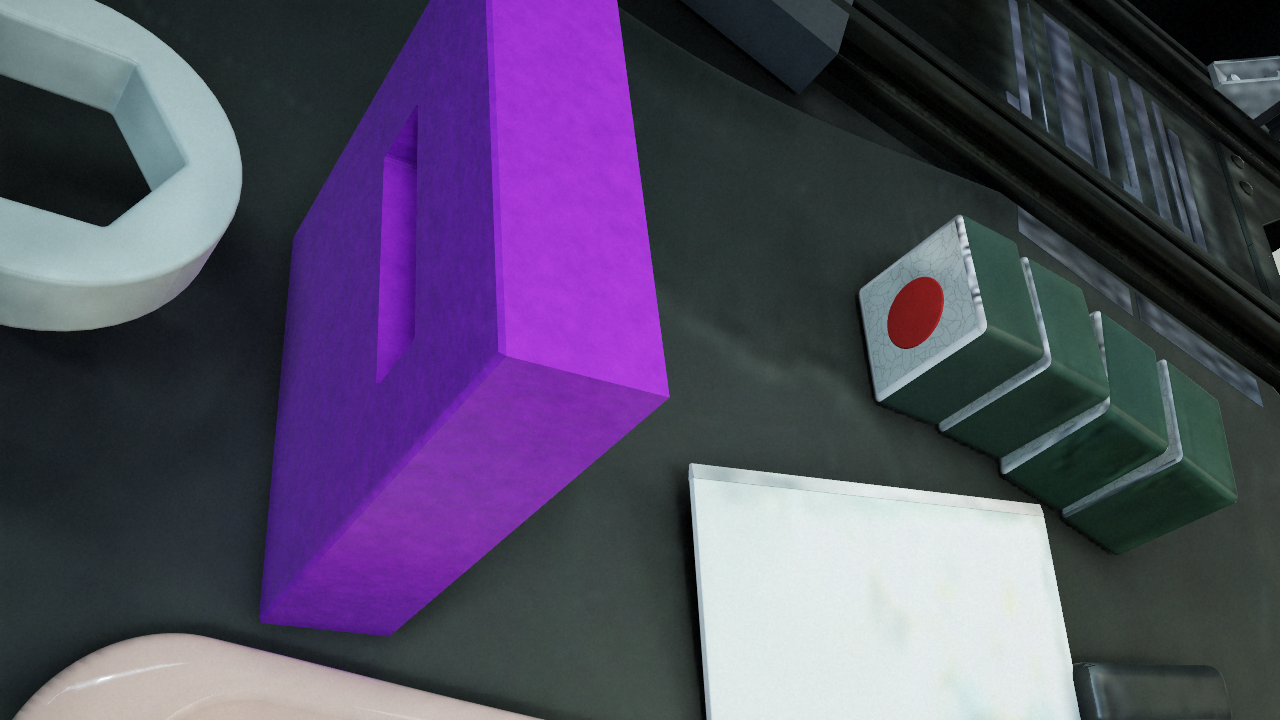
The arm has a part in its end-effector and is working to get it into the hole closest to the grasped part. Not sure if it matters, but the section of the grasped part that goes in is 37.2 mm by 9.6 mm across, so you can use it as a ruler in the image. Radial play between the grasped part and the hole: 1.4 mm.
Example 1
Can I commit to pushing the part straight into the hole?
No. Tilt the part's rear end 3 degrees down in the image and 3 degrees farther from the camera, pivoting on its leading end. Shift the part 2 mm up in the image and 14 mm farther from the camera. Then slide it straight in.
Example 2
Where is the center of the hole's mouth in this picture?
[397, 239]
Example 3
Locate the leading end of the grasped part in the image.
[227, 210]
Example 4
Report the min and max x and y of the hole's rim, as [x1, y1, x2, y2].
[375, 102, 417, 388]
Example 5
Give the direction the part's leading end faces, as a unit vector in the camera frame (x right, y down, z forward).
[0.80, 0.26, 0.55]
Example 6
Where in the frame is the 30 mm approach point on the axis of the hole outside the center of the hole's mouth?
[162, 169]
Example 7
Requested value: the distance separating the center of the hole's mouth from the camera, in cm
15.3 cm
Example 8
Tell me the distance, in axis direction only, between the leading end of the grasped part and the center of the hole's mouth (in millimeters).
24
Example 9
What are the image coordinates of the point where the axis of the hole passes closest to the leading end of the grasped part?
[215, 184]
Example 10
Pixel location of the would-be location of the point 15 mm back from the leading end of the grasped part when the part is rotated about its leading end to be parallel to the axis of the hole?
[82, 168]
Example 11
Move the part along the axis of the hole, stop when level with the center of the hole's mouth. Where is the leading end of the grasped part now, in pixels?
[425, 267]
